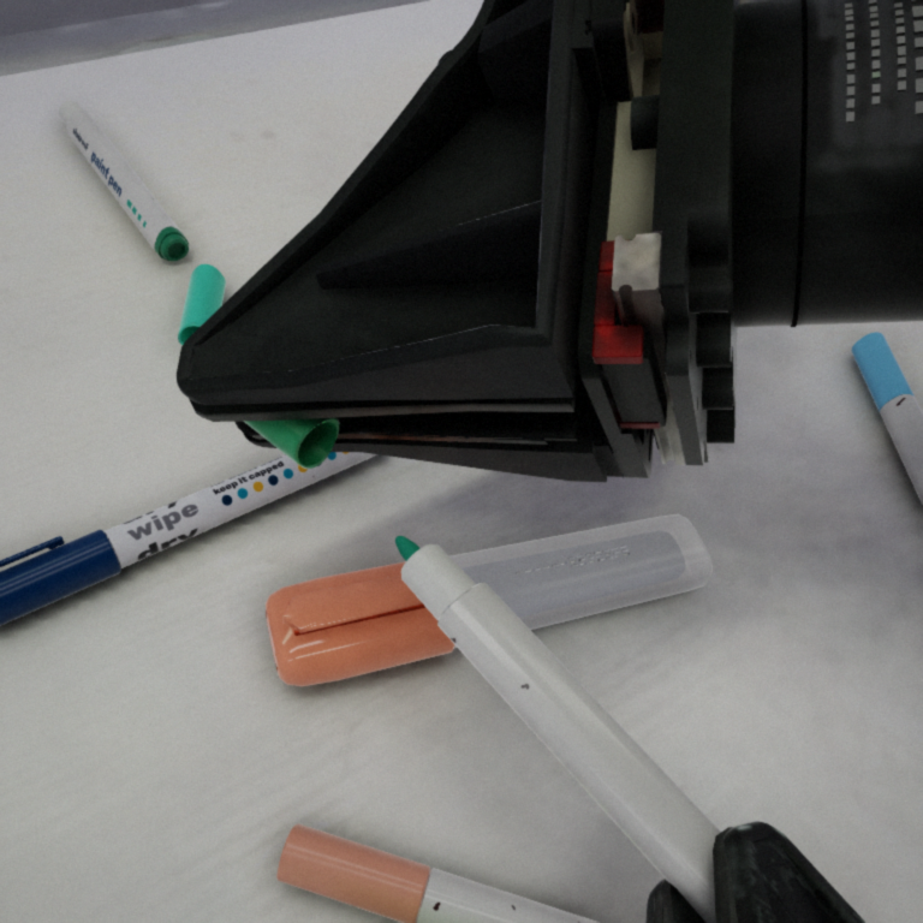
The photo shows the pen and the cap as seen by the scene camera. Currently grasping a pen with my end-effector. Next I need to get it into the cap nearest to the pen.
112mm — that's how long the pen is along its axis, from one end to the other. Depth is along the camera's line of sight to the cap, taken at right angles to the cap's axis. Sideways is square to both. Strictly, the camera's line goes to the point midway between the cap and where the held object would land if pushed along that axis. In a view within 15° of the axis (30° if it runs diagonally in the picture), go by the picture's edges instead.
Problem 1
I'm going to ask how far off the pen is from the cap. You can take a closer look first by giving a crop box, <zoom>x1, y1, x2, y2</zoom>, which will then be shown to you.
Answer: <zoom>250, 360, 560, 670</zoom>
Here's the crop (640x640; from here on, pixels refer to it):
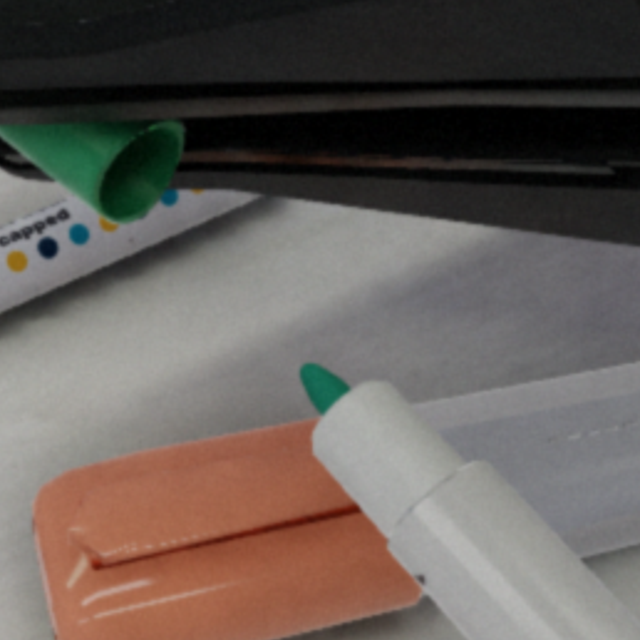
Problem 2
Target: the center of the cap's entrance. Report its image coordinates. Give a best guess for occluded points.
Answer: (140, 173)
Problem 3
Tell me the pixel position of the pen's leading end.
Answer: (303, 365)
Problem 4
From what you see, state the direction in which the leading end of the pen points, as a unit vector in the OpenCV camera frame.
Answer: [-0.66, -0.66, 0.35]
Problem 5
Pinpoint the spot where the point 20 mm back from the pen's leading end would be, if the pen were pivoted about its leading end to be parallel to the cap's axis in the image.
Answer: (465, 493)
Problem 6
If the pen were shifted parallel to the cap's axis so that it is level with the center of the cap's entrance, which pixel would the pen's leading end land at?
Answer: (135, 232)
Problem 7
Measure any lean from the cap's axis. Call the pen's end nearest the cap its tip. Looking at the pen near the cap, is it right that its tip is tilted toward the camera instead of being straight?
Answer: Yes
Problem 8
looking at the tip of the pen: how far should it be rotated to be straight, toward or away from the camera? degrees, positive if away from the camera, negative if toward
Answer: +5°
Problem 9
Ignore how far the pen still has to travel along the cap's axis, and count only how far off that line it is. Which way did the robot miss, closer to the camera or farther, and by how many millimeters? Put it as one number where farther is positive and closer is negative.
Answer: +6.0 mm
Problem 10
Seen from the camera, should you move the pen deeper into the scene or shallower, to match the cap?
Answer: Shallower
